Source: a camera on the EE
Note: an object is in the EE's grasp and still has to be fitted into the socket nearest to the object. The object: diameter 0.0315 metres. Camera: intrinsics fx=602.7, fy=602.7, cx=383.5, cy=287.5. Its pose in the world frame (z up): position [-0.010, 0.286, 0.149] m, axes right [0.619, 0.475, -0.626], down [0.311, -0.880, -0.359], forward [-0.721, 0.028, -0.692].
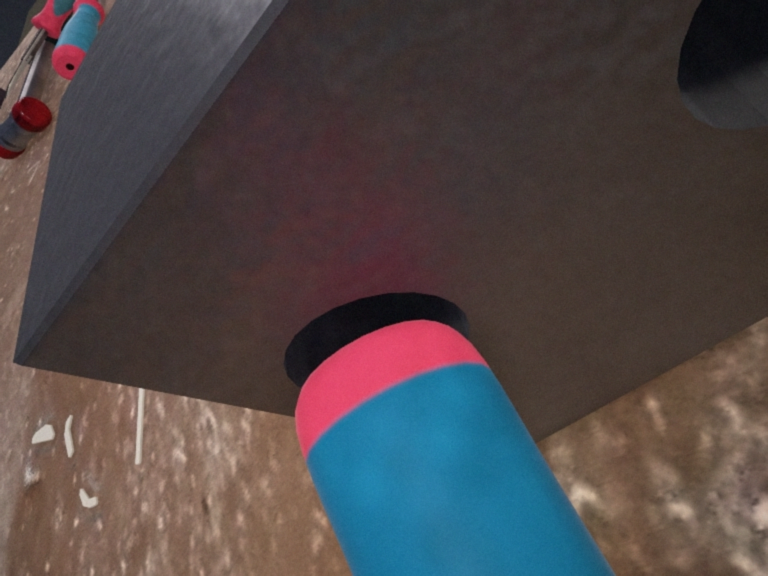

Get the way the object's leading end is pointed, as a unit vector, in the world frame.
[-0.86, 0.48, 0.20]

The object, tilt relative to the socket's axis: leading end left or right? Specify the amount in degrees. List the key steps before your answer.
Leading end at [373, 365]
30 mm back along its center line: [464, 544]
If it were straight, that would be at [419, 558]
The difference has a component of 47.7 px right
At about 7.39 px/mm, that's 47.7 / 7.39 = 6.5 mm
Its tail end leans asin(6.5 / 30) = 13° that way, so its leading end points left
So: 13° left

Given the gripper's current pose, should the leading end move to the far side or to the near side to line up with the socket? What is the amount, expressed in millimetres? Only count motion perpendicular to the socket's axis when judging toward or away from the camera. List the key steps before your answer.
Leading end at [373, 365], socket at [378, 351]
Gap along the axis ≈ 4.5 mm
Pushed straight in, it lands at [368, 342]
Its miss has a component of 10.5 px to the near side
Scale that way ≈ 3.08 px/mm
Offset = 10.5 / 3.08 = 3.4 mm
So: 3.4 mm to the far side

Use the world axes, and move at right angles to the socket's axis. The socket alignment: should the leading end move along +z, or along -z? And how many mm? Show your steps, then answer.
Move right ≈ 1.4 mm, along [0.50, 0.67, -0.55]
Move to the far side ≈ 3.4 mm, along [-0.33, -0.44, -0.83]
z: 1.4 × -0.55 + 3.4 × -0.83 = -3.6 mm
So: 3.6 mm -z

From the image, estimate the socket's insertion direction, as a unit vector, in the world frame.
[-0.80, 0.60, 0.00]

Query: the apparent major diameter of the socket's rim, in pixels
190

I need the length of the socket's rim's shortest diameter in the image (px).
98

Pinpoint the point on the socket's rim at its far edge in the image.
[388, 393]

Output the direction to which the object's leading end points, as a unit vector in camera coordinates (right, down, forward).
[-0.42, -0.76, 0.49]

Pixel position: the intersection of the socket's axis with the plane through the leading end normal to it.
[384, 373]
